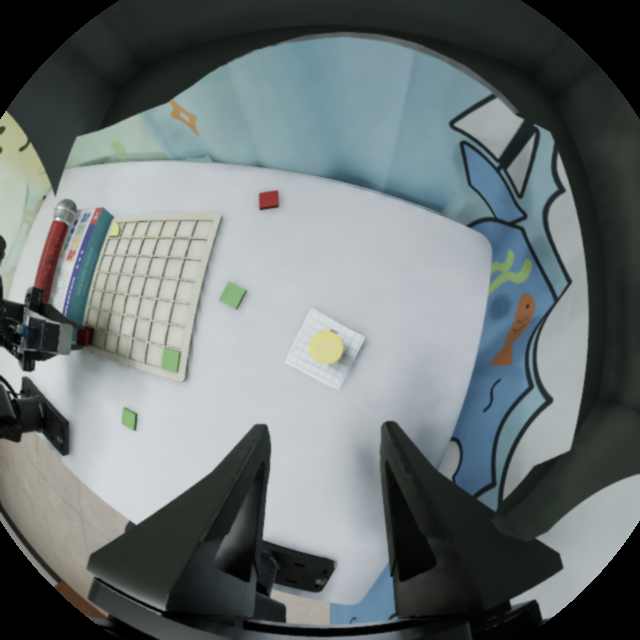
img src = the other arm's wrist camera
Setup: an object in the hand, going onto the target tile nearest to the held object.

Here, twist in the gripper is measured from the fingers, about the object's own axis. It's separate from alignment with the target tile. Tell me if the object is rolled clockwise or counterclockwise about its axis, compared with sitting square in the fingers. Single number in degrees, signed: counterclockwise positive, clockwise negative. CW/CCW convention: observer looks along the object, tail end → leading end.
2
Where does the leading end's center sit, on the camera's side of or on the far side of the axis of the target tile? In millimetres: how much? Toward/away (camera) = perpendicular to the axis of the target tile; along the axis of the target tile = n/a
Can't tell exactly from this view: probably between 9 mm to the camera's side and 3 mm to the far side. A closer look or another angle would help.
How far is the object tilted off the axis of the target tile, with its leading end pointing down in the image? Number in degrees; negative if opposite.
0
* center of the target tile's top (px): (87, 335)
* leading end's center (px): (83, 337)
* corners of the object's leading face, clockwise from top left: (80, 328), (89, 329), (87, 347), (78, 345)
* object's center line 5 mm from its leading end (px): (81, 337)
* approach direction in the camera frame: [0.02, 0.15, 0.99]
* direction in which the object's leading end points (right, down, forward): [-0.01, 0.14, 0.99]
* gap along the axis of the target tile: 12 mm
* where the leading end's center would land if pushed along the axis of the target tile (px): (89, 338)
